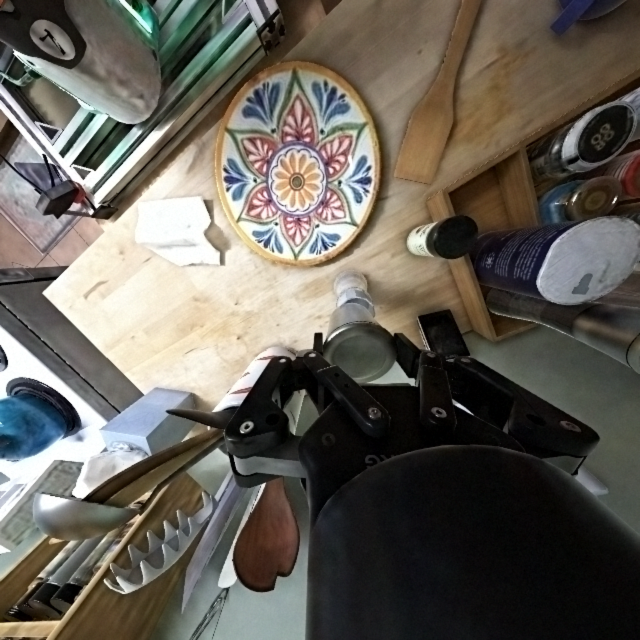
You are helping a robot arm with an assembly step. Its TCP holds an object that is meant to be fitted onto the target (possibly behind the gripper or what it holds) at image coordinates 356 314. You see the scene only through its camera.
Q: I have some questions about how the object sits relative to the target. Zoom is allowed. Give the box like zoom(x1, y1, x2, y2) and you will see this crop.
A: zoom(300, 280, 400, 380)
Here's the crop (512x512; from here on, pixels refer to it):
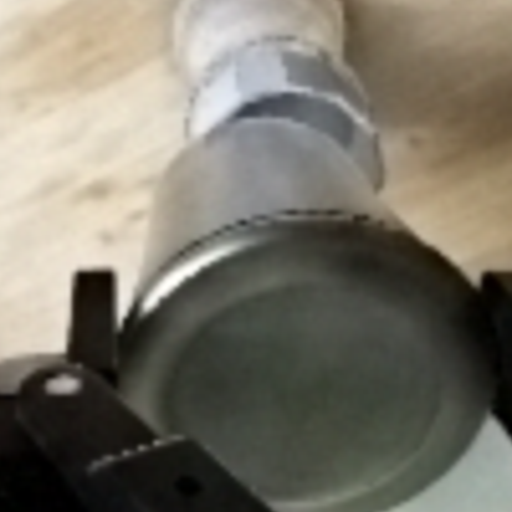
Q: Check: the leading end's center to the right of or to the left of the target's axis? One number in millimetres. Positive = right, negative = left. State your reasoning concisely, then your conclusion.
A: Leading end at x=256, y=215, target at x=288, y=177
Gap along the axis ≈ 4.4 mm
Pushed straight on, it lands at x=255, y=208
Its miss has a component of 37.7 px left
Scale that way ≈ 4.51 px/mm
Offset = 37.7 / 4.51 = 8.4 mm
Final answer: -8.4
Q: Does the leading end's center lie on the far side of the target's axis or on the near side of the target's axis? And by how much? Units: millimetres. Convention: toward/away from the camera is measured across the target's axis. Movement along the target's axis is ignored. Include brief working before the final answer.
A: Leading end at x=256, y=215, target at x=288, y=177
Gap along the axis ≈ 4.4 mm
Pushed straight on, it lands at x=255, y=208
Its miss has a component of 24.8 px to the far side
Scale that way ≈ 4.17 px/mm
Offset = 24.8 / 4.17 = 5.9 mm
Final answer: far side, 5.9 mm
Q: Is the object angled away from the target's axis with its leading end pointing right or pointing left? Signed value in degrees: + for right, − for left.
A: -3
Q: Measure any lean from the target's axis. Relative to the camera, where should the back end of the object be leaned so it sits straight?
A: Toward the camera
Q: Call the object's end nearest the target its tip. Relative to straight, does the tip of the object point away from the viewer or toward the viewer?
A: toward
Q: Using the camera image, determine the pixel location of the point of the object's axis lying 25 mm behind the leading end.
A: x=272, y=276
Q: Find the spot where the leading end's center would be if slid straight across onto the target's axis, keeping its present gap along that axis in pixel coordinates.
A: x=290, y=184
